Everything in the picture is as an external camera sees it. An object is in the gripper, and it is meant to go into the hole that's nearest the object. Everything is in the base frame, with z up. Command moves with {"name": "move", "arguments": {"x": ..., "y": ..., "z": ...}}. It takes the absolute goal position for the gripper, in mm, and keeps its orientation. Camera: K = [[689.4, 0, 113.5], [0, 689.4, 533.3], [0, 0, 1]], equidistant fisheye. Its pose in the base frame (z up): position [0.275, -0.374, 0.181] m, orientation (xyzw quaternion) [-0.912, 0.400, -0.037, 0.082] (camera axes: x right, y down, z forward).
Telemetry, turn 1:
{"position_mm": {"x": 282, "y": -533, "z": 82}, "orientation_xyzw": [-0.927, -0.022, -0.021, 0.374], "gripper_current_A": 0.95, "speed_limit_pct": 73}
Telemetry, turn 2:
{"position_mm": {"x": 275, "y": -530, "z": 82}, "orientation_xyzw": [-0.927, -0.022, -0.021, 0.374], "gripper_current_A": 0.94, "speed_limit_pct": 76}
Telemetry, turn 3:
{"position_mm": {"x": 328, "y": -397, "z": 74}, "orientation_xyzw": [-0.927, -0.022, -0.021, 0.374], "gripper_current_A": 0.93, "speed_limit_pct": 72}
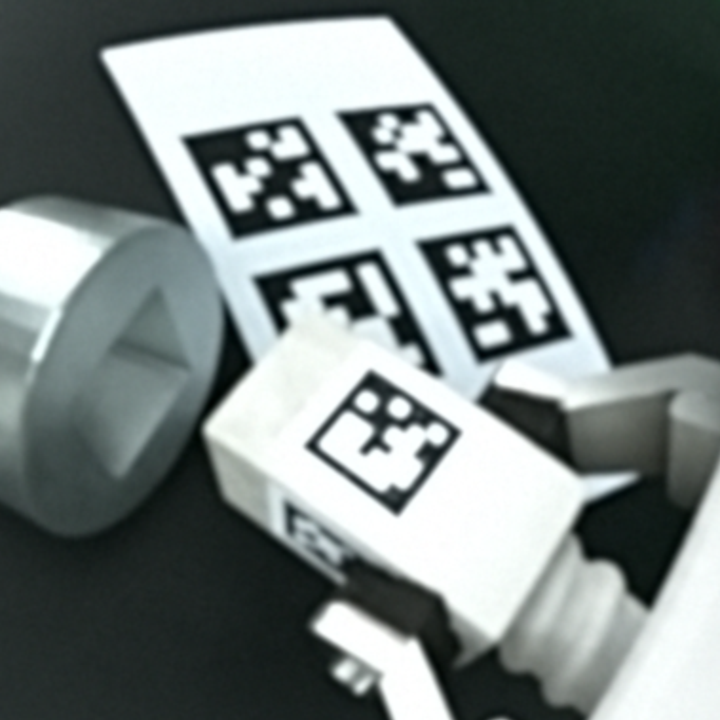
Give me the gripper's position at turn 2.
{"x": 275, "y": -530, "z": 82}
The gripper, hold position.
{"name": "move", "arguments": {"x": 328, "y": -397, "z": 74}}
